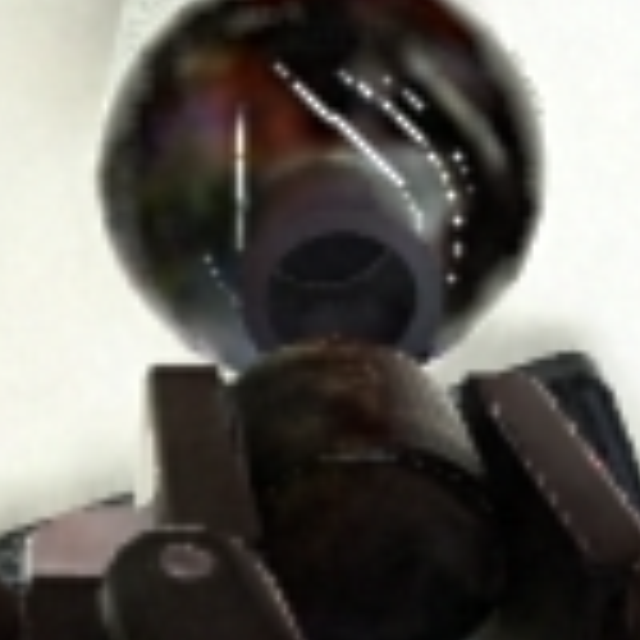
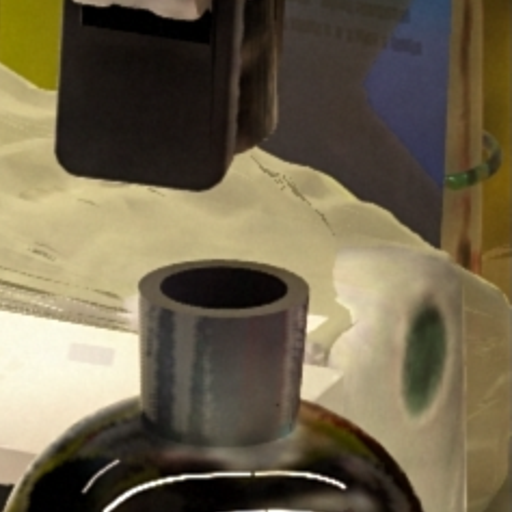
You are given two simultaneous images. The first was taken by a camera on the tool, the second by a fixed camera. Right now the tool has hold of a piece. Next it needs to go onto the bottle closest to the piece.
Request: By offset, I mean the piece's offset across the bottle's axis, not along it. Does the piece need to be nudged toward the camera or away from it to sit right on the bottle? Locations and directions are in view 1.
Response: Toward it

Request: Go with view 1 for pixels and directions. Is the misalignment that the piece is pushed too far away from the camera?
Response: Yes

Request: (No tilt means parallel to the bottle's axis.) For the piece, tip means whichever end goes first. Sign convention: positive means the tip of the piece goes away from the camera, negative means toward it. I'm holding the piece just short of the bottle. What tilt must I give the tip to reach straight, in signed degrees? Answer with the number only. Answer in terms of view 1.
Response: 3

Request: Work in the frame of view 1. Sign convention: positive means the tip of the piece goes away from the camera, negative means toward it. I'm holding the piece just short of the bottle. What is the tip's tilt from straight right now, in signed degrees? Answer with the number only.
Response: -3
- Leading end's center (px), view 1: (326, 453)
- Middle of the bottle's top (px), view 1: (340, 300)
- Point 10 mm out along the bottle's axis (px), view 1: (347, 340)
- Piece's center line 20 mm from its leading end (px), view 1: (364, 571)
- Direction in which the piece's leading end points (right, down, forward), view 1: [0.03, -0.41, 0.91]
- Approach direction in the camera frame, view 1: [0.14, -0.38, 0.92]
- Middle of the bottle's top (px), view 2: (223, 287)
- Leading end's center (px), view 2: (172, 124)
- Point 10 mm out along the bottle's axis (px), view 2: (225, 213)
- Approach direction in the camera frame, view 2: [0.01, 0.93, 0.36]
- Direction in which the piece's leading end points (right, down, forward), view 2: [0.06, 0.89, 0.44]
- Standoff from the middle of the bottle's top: 21 mm
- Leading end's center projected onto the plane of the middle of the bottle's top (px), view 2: (168, 276)
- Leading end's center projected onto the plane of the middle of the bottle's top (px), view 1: (314, 361)
